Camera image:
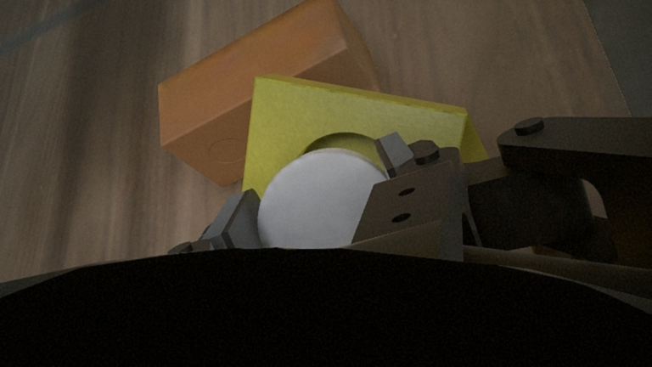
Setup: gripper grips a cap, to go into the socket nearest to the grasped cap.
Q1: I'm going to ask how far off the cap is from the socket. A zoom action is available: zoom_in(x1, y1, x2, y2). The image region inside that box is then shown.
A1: zoom_in(230, 70, 500, 340)
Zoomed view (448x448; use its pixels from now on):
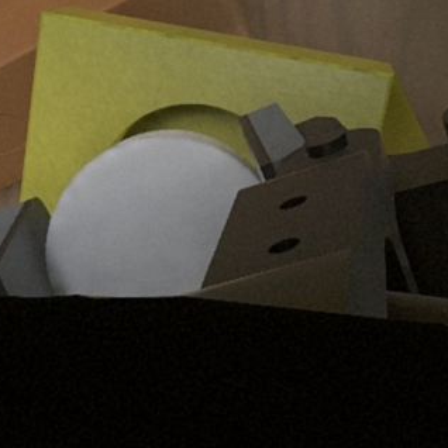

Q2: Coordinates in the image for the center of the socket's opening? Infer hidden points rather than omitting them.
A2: (193, 204)

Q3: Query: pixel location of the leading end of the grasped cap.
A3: (171, 236)

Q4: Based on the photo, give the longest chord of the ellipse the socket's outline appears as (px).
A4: 204

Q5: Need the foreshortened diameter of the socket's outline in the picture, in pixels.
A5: 193

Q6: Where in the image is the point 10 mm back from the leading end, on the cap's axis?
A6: (167, 247)

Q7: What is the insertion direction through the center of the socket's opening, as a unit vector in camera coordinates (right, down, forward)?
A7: [0.21, -0.24, 0.95]

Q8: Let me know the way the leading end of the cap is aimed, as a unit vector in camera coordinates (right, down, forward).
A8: [0.07, -0.11, 0.99]

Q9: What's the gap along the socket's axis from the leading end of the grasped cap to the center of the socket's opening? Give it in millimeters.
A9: 35.5 mm

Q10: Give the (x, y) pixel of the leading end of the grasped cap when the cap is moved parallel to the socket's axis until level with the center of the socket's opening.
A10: (204, 186)

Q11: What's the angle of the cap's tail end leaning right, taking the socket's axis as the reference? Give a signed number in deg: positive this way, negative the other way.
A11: +8.0

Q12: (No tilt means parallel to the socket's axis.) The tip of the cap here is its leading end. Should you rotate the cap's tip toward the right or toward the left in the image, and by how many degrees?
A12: Toward the right, 8.0°

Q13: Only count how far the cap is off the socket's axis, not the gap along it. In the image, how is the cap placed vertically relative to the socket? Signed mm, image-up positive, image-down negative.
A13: +4.0 mm

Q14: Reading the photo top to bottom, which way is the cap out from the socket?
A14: Toward the top

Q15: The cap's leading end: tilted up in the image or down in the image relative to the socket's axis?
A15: Down

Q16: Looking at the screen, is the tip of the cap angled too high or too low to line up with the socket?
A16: Too low
